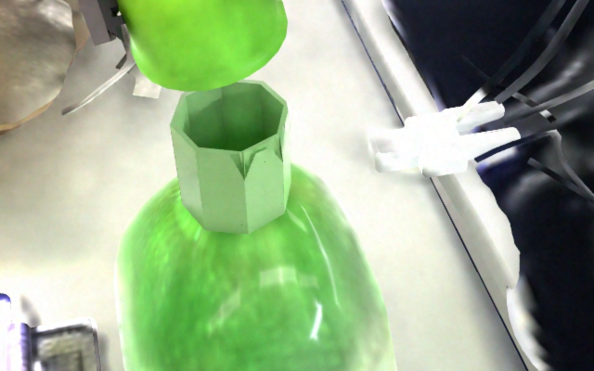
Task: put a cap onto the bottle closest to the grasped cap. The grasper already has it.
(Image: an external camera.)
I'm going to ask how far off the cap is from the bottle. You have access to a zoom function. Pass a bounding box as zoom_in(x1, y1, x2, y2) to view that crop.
zoom_in(110, 0, 340, 230)
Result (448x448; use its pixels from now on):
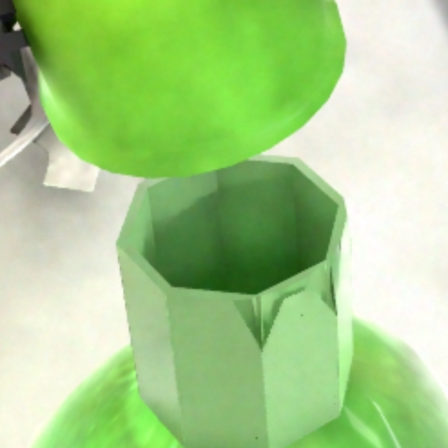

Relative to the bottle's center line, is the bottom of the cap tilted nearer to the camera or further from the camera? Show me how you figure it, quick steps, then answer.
If it were straight, the cap would be seen about 54° from end-on
It's seen about 50° from end-on
Its back end leans 54 - 50 = 4° nearer to the camera, so its bottom points further from the camera
=> Further

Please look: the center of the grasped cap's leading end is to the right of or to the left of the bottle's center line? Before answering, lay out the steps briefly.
Bottom at [195, 71], bottle at [234, 222]
Gap along the axis ≈ 25.1 mm
Pushed straight on, it lands at [212, 228]
Its miss has a component of 22.0 px to the left
Scale that way ≈ 7.71 px/mm
Offset = 22.0 / 7.71 = 2.9 mm
=> Left

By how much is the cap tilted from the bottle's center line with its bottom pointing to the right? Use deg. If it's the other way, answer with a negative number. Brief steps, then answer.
Bottom at [195, 71]
10 mm back along its center line: [175, 5]
If it were straight, that would be at [187, 0]
The difference has a component of 12.3 px to the left
At about 8.71 px/mm, that's 12.3 / 8.71 = 1.4 mm
Its back end leans asin(1.4 / 10) = 8° that way, so its bottom points to the right
=> 8

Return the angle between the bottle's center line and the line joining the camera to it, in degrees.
49°

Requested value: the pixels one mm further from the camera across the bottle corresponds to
5.0

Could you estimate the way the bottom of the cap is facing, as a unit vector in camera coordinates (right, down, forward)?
[0.15, 0.62, 0.77]
